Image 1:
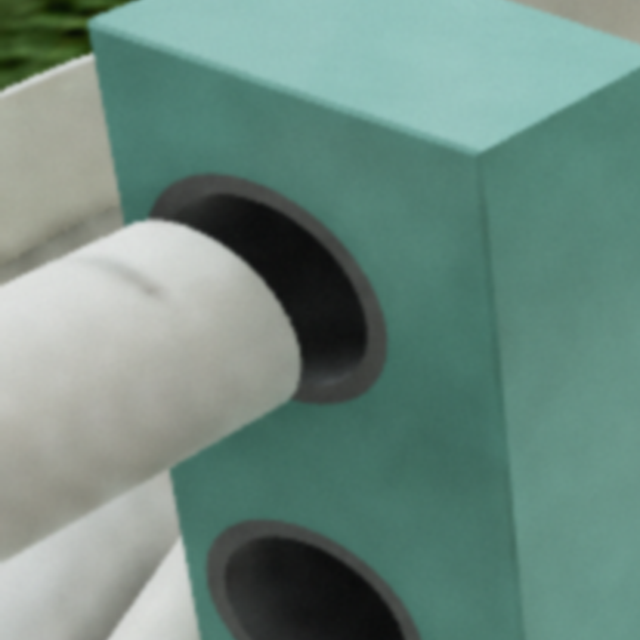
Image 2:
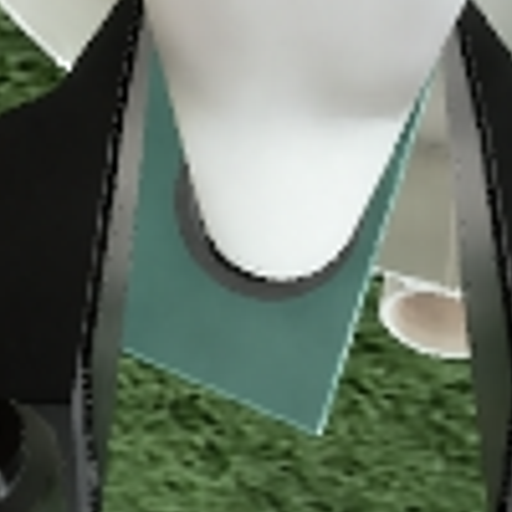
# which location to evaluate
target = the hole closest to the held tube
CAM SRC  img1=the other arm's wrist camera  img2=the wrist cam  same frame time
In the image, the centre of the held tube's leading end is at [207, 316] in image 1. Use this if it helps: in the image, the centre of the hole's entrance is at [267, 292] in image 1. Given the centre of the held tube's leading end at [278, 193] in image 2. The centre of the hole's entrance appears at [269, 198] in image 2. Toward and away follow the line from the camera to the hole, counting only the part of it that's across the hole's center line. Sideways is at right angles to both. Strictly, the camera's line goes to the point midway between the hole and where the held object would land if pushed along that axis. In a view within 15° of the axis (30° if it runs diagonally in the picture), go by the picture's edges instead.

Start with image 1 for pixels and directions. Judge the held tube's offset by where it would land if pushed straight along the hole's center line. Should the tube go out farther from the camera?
No
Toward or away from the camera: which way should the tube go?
Toward the camera
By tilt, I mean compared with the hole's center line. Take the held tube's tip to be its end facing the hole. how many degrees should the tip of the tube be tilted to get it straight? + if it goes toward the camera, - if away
-3°
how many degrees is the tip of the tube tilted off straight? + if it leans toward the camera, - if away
+3°
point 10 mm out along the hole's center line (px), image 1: [210, 323]
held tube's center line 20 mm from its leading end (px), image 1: [78, 382]
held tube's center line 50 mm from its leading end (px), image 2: [282, 148]
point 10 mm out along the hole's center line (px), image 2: [266, 190]
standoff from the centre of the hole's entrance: 8.2 mm
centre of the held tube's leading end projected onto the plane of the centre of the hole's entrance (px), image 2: [280, 199]
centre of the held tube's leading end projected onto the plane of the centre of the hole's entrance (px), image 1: [254, 290]
